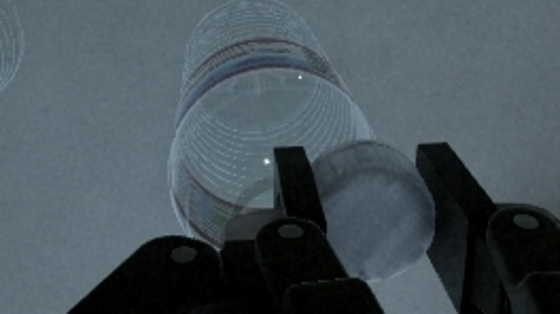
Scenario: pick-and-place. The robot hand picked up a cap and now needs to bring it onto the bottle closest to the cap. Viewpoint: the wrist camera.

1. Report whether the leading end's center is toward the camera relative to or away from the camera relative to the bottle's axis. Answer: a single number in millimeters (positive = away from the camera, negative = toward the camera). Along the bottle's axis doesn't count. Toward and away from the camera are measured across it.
-12
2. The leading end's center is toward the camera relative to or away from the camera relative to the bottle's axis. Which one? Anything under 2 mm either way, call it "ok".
toward
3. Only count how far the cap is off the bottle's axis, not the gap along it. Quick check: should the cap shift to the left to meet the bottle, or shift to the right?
It should shift to the left.
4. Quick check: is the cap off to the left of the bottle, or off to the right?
It's off to the right.
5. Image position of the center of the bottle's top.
[285, 229]
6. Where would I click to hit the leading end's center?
[360, 197]
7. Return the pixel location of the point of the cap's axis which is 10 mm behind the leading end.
[368, 217]
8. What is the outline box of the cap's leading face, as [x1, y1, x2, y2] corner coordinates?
[298, 139, 421, 251]
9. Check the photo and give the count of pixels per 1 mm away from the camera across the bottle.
3.5
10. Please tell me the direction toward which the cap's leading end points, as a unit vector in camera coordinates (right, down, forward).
[-0.05, -0.35, 0.93]
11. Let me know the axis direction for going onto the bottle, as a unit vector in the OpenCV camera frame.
[-0.06, -0.34, 0.94]
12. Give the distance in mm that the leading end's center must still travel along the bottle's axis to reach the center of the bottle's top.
18 mm
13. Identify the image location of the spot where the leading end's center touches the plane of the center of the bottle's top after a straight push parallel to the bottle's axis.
[347, 166]
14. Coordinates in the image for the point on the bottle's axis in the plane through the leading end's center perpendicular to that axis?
[292, 265]
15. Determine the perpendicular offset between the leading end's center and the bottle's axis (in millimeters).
23
